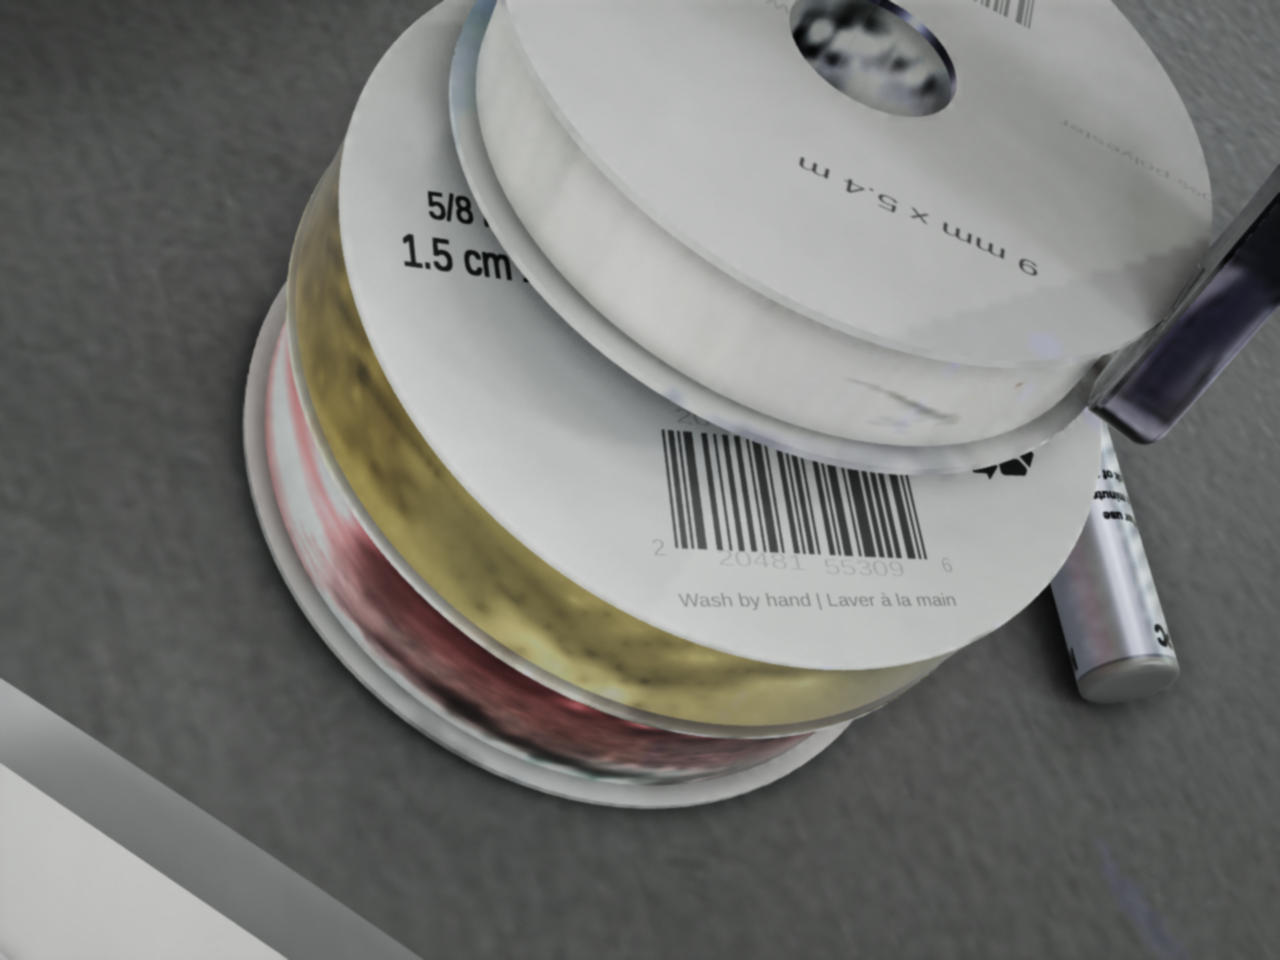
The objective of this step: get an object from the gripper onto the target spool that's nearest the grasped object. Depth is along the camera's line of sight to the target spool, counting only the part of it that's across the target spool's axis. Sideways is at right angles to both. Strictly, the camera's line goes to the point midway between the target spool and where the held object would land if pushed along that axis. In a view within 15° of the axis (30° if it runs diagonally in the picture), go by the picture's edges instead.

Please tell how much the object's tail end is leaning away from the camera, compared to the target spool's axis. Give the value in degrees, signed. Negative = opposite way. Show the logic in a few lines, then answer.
Lower end at (799, 177)
10 mm back along its center line: (838, 113)
If it were straight, that would be at (843, 120)
The difference has a component of 2.6 px away from the camera
At about 5.69 px/mm, that's 2.6 / 5.69 = 0.5 mm
Its tail end leans asin(0.5 / 10) = 3° that way, so its lower end points towards the camera
=> 3
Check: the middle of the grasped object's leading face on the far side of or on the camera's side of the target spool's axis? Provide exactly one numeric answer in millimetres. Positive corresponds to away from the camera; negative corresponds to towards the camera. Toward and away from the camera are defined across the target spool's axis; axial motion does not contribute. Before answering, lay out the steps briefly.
Lower end at (799, 177), target spool at (753, 276)
Gap along the axis ≈ 12.5 mm
Pushed straight on, it lands at (749, 242)
Its miss has a component of 24.1 px away from the camera
Scale that way ≈ 5.76 px/mm
Offset = 24.1 / 5.76 = 4.2 mm
=> 4.2
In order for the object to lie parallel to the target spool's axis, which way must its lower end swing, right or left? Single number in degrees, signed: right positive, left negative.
-5
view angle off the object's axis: 53 degrees
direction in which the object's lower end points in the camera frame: [-0.35, 0.57, 0.75]
